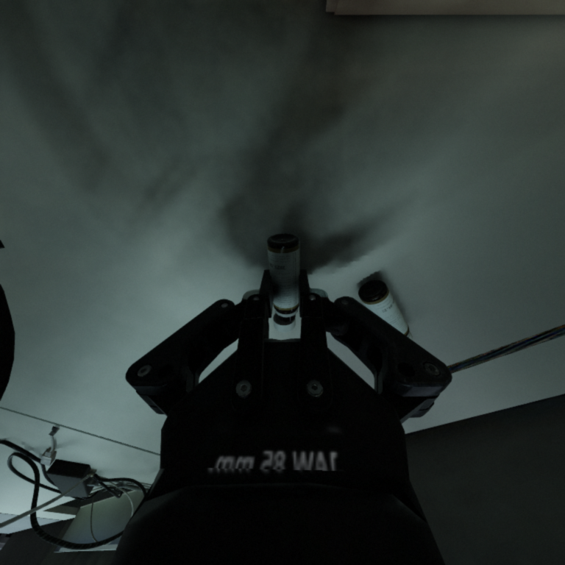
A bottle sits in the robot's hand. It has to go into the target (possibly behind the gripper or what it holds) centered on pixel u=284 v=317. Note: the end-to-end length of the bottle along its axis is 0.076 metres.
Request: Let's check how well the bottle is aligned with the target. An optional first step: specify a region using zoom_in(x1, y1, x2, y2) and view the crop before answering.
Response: zoom_in(240, 250, 340, 350)
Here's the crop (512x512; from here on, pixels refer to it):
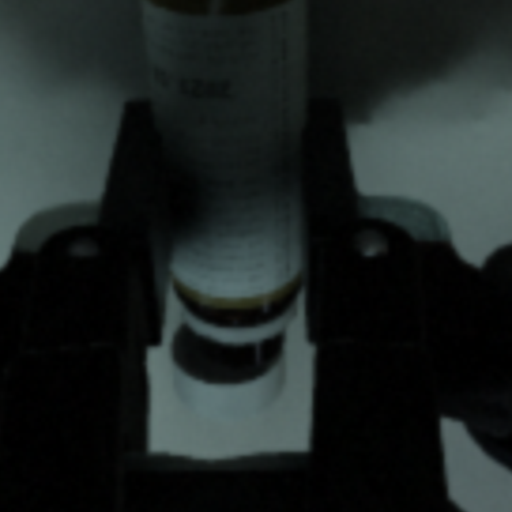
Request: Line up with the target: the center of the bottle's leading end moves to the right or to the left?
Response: Left
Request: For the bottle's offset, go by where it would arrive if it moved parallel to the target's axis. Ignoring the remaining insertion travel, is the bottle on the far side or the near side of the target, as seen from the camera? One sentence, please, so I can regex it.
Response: It is on the near side.
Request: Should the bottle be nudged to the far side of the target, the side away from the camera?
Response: Yes
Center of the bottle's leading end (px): (240, 336)
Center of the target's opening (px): (227, 343)
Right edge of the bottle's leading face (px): (285, 334)
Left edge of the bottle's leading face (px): (196, 339)
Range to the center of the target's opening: 18.0 cm
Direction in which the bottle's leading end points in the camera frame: [0.05, 0.83, 0.55]
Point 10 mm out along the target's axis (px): (225, 303)
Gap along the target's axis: 3.4 mm
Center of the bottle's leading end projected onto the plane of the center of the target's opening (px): (241, 350)
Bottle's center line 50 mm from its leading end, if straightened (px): (230, 98)
